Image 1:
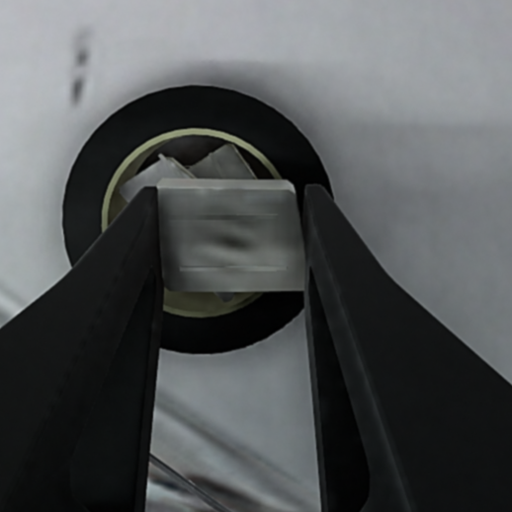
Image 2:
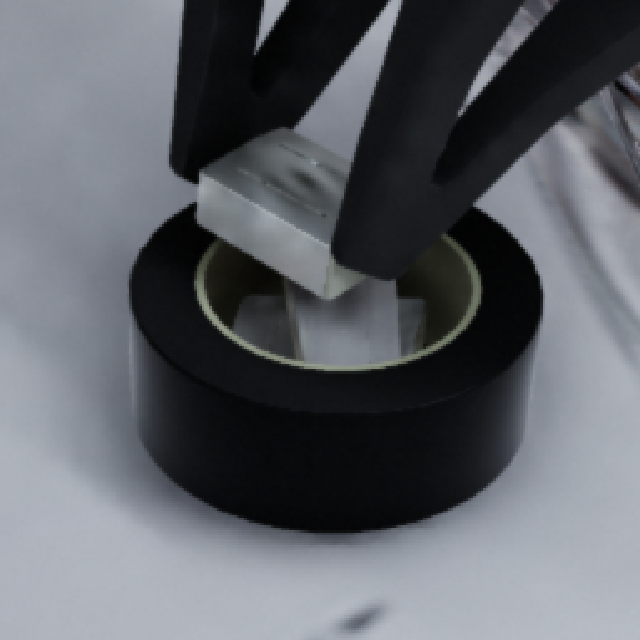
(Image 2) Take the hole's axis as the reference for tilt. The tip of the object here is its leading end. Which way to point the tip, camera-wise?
Away from the camera.

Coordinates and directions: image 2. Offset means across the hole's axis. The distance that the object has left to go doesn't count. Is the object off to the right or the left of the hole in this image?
The left

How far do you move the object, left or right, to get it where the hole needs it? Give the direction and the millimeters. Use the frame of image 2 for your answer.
5.9 mm right

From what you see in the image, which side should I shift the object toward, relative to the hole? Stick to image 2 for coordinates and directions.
The right

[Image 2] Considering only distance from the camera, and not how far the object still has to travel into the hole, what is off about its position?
It is too far from the camera

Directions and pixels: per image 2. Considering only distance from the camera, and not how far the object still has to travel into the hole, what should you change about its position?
Move it closer to the camera

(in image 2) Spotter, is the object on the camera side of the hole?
No

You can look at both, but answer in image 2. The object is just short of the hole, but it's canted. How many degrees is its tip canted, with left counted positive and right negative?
+5°

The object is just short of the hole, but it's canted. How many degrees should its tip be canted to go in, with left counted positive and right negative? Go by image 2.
-5°
